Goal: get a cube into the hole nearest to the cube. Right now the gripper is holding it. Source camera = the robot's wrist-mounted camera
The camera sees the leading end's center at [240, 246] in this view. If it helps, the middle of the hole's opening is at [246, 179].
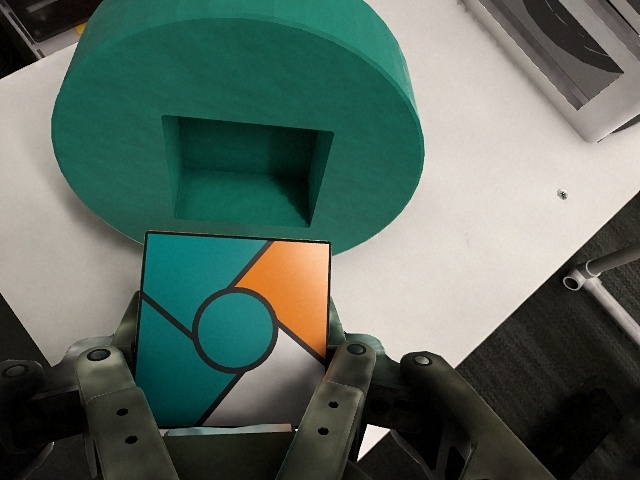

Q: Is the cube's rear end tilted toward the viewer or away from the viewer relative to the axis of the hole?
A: Away

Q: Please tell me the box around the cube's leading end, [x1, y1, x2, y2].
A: [144, 229, 332, 259]

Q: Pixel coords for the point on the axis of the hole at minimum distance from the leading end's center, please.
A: [242, 252]

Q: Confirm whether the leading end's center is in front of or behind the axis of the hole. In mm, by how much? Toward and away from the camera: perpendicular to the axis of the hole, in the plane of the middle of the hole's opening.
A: In front, 4 mm

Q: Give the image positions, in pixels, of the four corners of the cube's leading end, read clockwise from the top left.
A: [144, 229], [332, 240], [307, 259], [169, 251]

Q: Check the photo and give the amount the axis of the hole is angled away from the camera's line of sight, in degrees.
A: 49°

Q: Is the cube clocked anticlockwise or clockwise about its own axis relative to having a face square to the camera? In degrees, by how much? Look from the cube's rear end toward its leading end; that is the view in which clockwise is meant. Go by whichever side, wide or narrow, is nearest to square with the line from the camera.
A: 0°

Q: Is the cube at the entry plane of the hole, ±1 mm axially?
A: No

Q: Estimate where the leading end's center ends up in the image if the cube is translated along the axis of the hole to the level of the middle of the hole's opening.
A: [245, 173]
